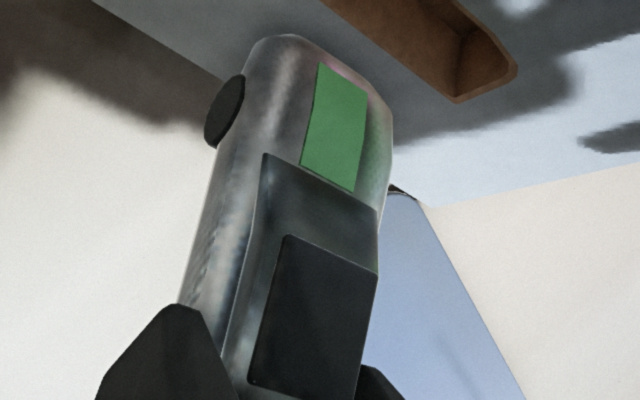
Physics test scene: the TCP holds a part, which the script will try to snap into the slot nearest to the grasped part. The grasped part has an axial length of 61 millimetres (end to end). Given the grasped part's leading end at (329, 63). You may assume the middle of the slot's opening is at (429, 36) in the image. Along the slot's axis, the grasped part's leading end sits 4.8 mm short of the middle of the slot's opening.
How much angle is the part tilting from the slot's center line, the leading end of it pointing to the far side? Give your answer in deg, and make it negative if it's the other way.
-4

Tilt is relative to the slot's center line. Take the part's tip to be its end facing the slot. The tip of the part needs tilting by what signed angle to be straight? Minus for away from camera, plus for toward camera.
-4°

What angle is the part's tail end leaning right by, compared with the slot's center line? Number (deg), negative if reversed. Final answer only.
-1

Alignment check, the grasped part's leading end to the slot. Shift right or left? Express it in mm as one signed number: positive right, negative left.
11.8

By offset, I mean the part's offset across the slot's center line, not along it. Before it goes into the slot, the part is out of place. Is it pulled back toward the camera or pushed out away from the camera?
Pushed out

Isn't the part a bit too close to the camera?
No

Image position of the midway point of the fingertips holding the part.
(248, 367)

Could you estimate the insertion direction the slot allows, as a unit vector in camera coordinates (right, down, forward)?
[0.19, -0.90, 0.39]

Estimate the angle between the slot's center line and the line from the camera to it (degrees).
53

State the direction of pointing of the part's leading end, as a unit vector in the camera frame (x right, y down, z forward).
[0.22, -0.92, 0.33]

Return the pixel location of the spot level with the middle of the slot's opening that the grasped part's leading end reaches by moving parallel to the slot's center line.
(336, 33)
